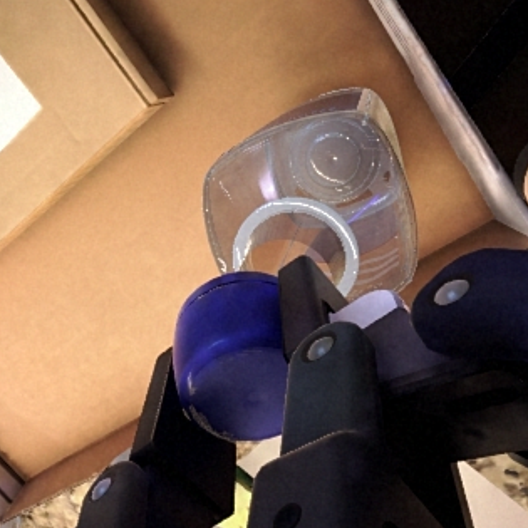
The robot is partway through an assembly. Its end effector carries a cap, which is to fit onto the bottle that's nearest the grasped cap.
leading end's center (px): x=242, y=325
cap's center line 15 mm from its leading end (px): x=250, y=372
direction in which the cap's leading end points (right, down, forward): [-0.06, -0.59, 0.80]
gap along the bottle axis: 13.5 mm
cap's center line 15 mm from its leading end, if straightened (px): x=226, y=359
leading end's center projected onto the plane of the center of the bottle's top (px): x=254, y=301
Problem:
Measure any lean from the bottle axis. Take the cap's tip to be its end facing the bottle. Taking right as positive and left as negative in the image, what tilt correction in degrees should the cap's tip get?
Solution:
21°
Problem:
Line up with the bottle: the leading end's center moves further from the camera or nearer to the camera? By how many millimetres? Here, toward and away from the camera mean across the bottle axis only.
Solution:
6.6 mm nearer
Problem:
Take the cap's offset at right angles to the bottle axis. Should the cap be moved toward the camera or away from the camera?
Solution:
toward the camera
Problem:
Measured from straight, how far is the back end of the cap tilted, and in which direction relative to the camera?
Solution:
5°, away from the camera
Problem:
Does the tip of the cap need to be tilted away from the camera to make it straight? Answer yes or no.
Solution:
yes
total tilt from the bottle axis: 21°
